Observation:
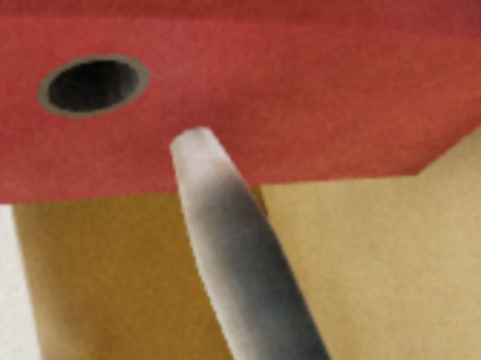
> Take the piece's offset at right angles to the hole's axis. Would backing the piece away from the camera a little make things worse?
Yes
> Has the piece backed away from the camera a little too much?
Yes
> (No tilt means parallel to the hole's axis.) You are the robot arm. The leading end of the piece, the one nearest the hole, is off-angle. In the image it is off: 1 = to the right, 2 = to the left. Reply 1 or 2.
2
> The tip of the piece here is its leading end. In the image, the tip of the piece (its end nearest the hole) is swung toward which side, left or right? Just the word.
left
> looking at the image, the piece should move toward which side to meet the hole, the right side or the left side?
the left side
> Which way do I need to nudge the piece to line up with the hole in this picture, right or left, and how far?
Left, 10.5 mm
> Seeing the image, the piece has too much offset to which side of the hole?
The right
